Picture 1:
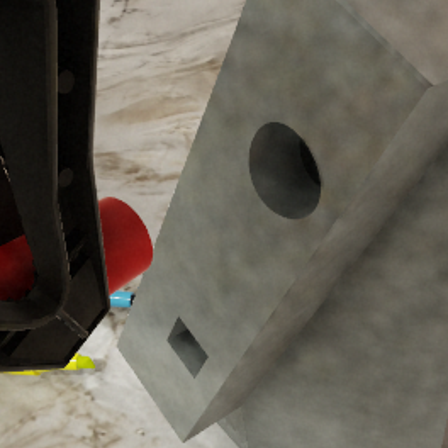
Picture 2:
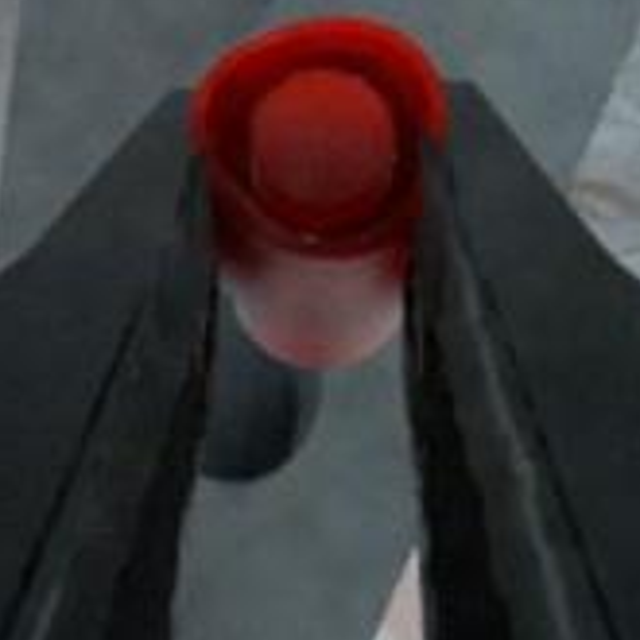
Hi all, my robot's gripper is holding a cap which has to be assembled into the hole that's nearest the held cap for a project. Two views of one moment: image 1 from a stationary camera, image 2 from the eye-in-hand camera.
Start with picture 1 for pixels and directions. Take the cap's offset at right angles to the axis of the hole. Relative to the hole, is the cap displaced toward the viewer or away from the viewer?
Away from the viewer
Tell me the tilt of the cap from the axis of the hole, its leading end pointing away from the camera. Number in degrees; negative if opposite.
7.9
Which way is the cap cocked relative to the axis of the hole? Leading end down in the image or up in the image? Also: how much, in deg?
up, 6.2 degrees
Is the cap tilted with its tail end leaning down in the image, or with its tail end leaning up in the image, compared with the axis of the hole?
down
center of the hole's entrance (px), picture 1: [282, 172]
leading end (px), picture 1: [122, 235]
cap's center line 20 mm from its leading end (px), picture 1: [36, 285]
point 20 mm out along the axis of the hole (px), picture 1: [209, 203]
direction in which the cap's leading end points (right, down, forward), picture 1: [0.64, -0.44, 0.63]
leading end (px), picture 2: [320, 282]
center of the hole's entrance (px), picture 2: [229, 384]
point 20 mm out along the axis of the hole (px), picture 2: [255, 344]
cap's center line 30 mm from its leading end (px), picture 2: [321, 168]
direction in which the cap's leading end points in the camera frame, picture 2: [0.05, 0.31, 0.95]
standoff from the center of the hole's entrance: 38 mm
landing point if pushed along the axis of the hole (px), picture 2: [258, 371]
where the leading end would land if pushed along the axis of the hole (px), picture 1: [271, 173]
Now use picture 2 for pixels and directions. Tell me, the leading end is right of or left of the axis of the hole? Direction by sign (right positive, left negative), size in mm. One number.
3
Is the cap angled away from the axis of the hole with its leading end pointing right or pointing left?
right
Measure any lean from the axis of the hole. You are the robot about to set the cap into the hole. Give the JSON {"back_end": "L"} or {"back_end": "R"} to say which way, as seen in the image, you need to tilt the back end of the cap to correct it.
{"back_end": "R"}
